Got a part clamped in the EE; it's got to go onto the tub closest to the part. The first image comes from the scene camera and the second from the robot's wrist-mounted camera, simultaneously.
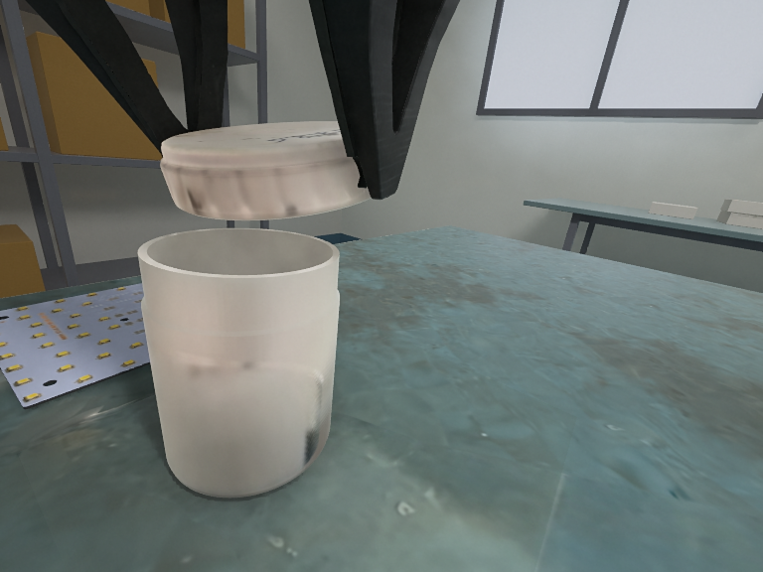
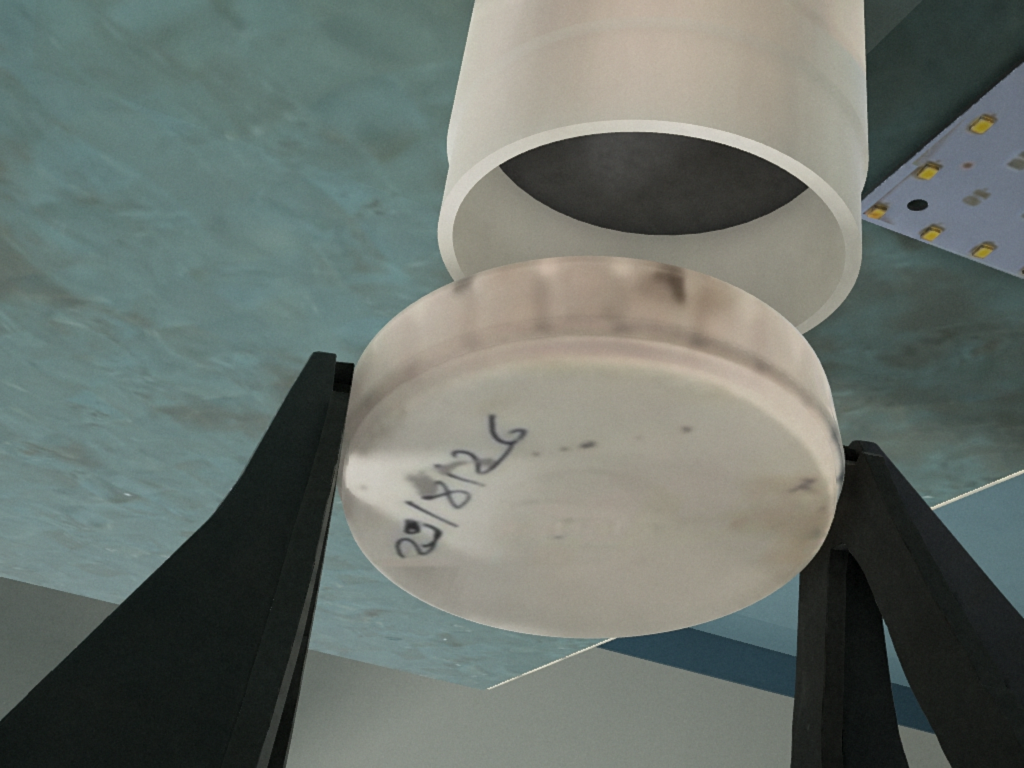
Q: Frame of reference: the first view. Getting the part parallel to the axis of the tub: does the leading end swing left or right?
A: left

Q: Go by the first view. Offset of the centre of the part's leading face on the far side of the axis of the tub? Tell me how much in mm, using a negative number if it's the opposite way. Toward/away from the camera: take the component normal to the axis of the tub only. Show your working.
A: The first view: leading end at [287, 186], tub at [248, 247]
The second view: leading end at [585, 425], tub at [644, 261]
Let g be the gap along the axis, d the offset away from the first view's camera, and s the offset to the right in the first view
s ≈ 11.5 mm
In the first view it looks 18.8 mm out along the axis: 0.97 g + 0.26 d - 0.01 s = 18.8
In the second view it looks -5.7 mm across the axis (right is positive): 0.48 d - 0.88 s = -5.7
Solving: g = 17.0 mm, d = 9.2 mm
Final answer: +9.2

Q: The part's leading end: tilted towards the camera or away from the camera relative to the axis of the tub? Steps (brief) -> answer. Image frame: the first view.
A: If it were straight, the part would be seen about 85° from end-on
It's seen about 77° from end-on
Its rear end leans 85 - 77 = 8° towards the camera, so its leading end points away from the camera
Final answer: away
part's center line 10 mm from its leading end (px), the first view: [281, 152]
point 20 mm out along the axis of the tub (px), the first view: [246, 176]
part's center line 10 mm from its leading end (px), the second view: [585, 488]
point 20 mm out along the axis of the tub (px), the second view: [631, 400]
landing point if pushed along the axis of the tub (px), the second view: [597, 314]
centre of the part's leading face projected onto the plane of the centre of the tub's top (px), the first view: [287, 240]
